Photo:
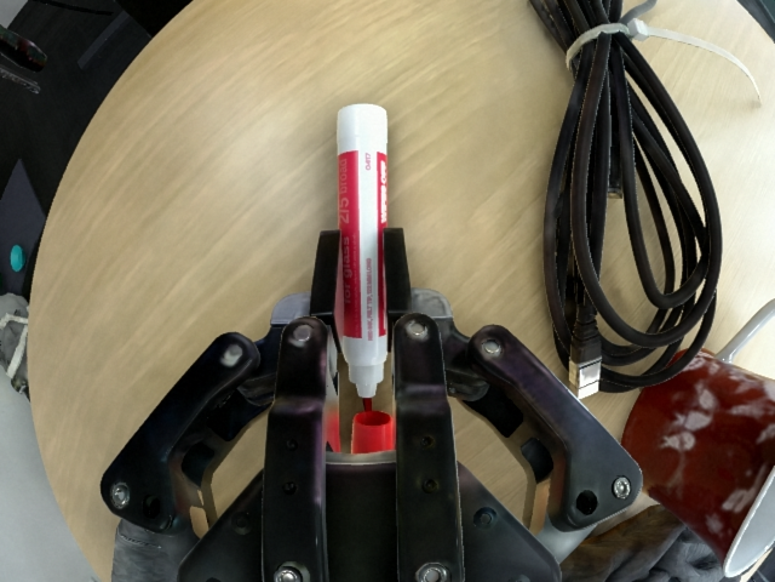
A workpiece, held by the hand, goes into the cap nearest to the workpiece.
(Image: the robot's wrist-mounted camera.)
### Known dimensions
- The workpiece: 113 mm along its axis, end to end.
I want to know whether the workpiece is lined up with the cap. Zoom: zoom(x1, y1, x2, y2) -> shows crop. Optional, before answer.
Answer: zoom(290, 300, 420, 430)
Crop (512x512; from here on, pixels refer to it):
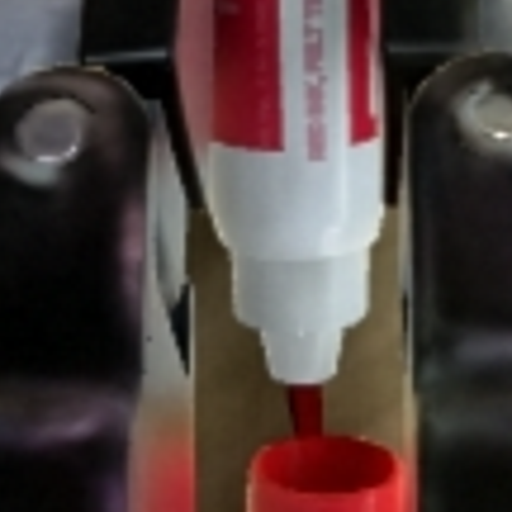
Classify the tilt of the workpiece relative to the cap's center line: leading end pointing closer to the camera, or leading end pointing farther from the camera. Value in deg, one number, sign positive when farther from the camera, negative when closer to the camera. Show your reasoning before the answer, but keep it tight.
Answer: If it were straight, the workpiece would be seen about 65° from end-on
It's seen about 64° from end-on
Its tail end leans 65 - 64 = 1° closer to the camera, so its leading end points farther from the camera
Answer: 1
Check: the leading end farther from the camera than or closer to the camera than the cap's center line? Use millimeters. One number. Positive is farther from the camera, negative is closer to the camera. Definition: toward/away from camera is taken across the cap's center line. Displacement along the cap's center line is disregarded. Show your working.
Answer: Leading end at (307, 433), cap at (326, 465)
Gap along the axis ≈ 4.6 mm
Pushed straight in, it lands at (307, 474)
Its miss has a component of 8.8 px closer to the camera
Scale that way ≈ 4.3 px/mm
Offset = 8.8 / 4.3 = 2.0 mm
Answer: -2.0
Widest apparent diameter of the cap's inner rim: 136 px
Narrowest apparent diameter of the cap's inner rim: 58 px
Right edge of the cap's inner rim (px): (395, 464)
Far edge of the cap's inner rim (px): (326, 437)
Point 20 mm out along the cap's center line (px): (324, 282)
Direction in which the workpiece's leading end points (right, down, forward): [0.02, 0.99, 0.12]
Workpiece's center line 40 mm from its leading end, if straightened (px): (302, 35)
